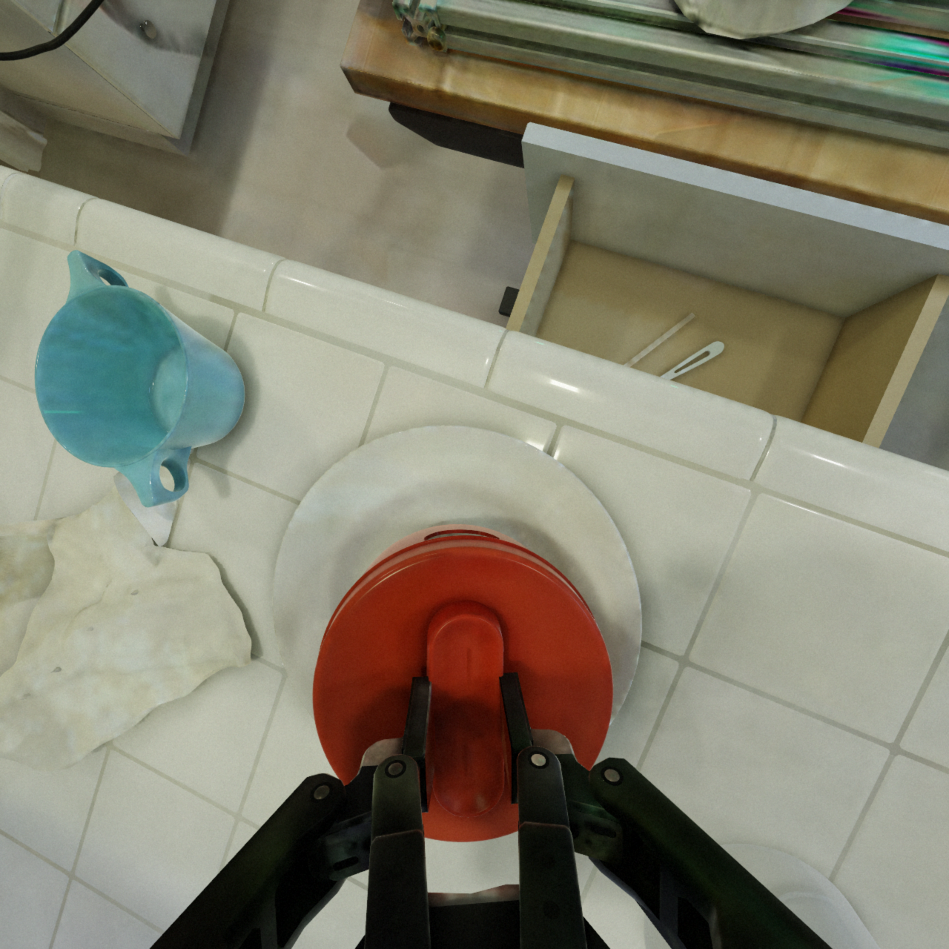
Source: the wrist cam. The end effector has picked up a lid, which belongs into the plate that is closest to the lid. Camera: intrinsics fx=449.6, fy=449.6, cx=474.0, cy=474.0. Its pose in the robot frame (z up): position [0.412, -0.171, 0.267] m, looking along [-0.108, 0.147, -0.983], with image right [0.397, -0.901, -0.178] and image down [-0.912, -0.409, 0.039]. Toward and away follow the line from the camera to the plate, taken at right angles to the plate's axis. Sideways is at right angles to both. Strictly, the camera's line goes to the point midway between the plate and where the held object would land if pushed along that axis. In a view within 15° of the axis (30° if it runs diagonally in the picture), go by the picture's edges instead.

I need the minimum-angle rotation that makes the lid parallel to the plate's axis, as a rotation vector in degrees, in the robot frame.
[-13, -6, 0]
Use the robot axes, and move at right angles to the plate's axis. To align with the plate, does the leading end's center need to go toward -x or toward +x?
+x
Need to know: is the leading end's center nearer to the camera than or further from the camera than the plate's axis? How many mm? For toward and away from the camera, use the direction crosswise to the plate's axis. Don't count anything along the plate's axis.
further, 0.9 mm
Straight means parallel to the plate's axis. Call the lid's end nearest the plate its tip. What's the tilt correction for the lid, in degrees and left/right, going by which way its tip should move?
12.3° right
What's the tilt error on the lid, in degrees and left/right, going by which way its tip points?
12.3° left
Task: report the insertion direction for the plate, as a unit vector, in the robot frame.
[0.00, 0.00, -1.00]
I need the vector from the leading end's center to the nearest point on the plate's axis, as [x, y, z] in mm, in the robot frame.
[2.4, 11.7, 0.0]
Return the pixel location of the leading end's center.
(458, 636)
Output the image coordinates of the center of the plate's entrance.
(447, 613)
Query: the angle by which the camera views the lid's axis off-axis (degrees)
22.3°
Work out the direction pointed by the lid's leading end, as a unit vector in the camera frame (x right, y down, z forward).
[-0.07, -0.04, 1.00]
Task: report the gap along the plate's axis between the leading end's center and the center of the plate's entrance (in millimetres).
14.5 mm
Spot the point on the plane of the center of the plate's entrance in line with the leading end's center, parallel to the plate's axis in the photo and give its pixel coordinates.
(464, 626)
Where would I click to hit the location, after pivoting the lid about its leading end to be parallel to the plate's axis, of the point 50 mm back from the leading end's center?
(433, 683)
